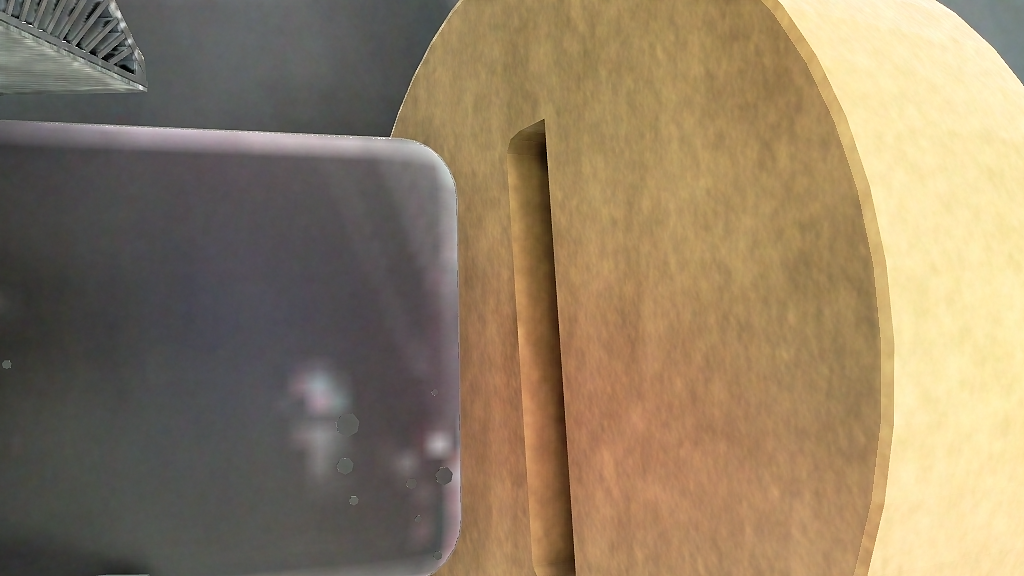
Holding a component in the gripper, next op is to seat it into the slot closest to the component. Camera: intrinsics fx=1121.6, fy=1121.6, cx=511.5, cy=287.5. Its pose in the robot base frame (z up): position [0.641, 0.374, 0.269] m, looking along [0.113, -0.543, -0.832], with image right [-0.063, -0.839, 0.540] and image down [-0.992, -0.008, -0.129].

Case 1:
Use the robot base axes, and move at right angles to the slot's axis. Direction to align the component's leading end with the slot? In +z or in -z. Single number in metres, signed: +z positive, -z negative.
0.009

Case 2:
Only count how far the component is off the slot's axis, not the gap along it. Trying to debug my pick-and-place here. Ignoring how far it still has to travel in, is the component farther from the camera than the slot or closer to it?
Farther

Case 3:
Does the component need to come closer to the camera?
Yes.

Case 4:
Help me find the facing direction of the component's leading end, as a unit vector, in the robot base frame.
[-0.02, -0.98, 0.20]

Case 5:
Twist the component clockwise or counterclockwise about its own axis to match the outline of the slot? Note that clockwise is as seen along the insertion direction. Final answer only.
counterclockwise

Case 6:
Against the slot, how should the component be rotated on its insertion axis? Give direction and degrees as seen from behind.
Anticlockwise 5.6°

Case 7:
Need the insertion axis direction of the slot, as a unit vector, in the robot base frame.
[0.00, -1.00, 0.00]

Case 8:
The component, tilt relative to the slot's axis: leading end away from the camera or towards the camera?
towards

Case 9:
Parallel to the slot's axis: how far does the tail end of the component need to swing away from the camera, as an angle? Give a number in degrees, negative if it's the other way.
-11.8

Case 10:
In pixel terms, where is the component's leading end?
[454, 357]

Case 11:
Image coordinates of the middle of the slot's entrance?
[539, 352]

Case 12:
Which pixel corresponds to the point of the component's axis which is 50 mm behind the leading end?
[169, 365]

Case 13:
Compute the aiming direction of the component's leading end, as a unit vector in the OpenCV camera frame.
[0.93, 0.00, 0.36]

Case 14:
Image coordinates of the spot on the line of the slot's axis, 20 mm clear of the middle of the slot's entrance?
[443, 355]

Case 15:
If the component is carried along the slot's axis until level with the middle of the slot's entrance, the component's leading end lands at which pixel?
[511, 356]

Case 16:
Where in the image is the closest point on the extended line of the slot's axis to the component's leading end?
[480, 354]
